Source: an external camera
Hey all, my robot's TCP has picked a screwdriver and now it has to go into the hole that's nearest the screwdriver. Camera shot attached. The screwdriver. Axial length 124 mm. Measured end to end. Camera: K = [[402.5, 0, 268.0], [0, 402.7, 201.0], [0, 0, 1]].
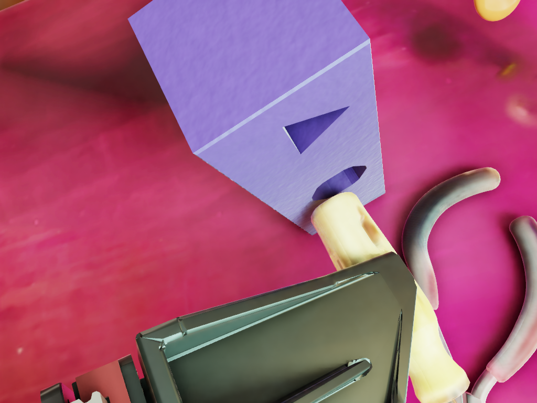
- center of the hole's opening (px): (338, 183)
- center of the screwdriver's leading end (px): (330, 204)
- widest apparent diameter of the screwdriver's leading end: 51 px
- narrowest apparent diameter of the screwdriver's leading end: 12 px
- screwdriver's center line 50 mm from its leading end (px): (414, 341)
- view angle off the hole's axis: 73°
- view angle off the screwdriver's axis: 76°
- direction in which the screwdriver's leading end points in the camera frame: [-0.46, -0.83, 0.32]
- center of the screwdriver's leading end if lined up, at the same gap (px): (344, 192)
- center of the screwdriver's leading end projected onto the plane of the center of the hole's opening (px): (326, 195)
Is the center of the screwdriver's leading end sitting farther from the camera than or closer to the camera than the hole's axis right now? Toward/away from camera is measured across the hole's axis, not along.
farther
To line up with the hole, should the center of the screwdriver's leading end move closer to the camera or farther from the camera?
closer
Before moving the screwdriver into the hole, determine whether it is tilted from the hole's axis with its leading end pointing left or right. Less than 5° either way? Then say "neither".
neither
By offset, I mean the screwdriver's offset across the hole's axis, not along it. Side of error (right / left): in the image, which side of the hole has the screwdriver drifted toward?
Left
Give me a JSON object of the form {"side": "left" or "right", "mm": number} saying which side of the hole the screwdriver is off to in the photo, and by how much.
{"side": "left", "mm": 6}
